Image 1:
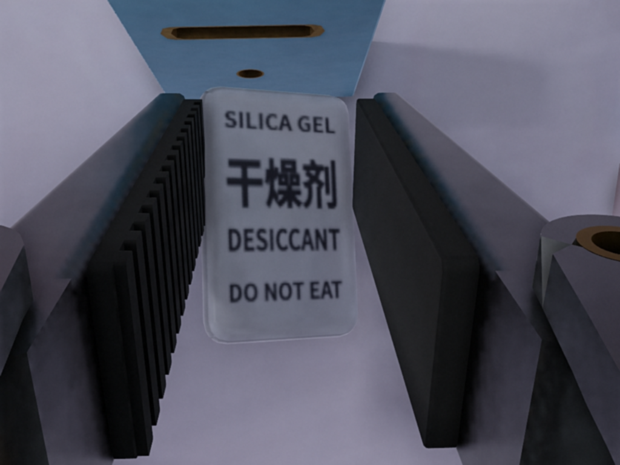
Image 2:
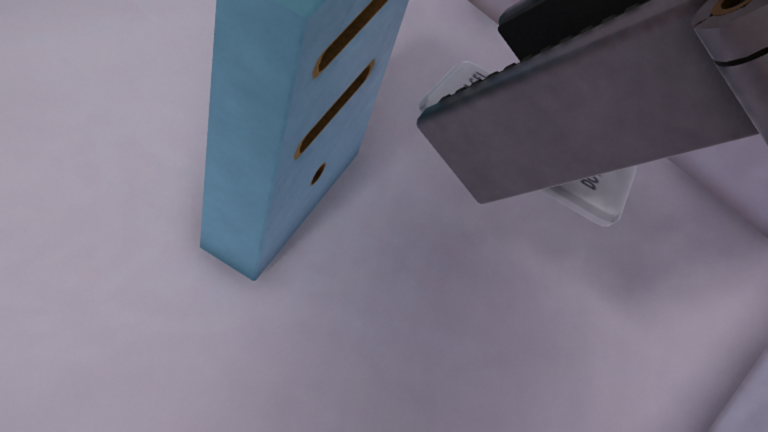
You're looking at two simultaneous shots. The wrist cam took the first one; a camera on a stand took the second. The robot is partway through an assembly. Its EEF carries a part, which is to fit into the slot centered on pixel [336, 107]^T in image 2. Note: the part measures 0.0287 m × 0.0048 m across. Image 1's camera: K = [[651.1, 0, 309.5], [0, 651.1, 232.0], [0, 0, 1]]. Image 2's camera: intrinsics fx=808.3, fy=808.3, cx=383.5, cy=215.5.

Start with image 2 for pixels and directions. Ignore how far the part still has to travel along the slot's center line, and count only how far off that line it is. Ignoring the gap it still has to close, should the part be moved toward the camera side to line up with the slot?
No
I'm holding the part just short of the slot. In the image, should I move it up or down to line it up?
down
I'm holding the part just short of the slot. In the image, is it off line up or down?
up
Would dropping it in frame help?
Yes
